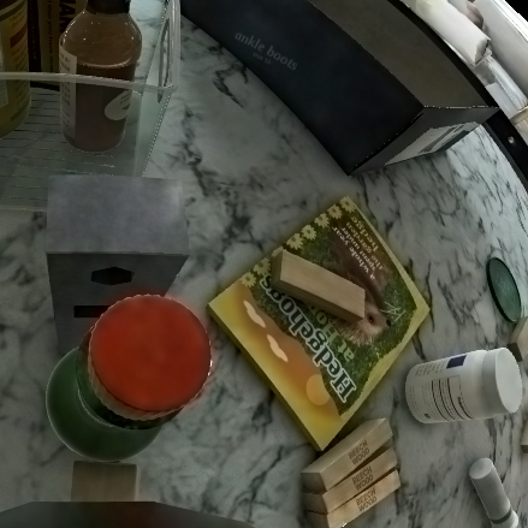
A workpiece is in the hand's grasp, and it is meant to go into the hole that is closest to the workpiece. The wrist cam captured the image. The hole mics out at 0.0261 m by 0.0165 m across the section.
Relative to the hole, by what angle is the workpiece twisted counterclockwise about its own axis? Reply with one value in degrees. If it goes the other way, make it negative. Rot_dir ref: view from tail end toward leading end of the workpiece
15
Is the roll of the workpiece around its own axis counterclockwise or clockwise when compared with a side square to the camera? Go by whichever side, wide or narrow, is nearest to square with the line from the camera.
Counterclockwise
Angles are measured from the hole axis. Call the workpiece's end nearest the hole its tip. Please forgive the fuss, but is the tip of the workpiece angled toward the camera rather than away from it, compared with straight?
No
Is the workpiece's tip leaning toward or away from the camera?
It's leaning away from the camera.
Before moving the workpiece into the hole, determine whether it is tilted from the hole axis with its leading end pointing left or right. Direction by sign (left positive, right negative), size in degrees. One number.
-6
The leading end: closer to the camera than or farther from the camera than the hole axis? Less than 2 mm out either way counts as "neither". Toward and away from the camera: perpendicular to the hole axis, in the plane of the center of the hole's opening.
Closer
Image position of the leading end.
(108, 464)
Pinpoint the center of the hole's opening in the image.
(103, 311)
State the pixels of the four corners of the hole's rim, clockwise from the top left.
(73, 305), (136, 305), (131, 318), (73, 318)
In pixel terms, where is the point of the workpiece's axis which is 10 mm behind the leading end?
(106, 489)
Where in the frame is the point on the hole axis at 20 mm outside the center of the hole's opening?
(104, 356)
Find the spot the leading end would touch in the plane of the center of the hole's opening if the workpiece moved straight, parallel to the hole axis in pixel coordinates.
(104, 308)
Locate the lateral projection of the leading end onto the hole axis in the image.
(107, 464)
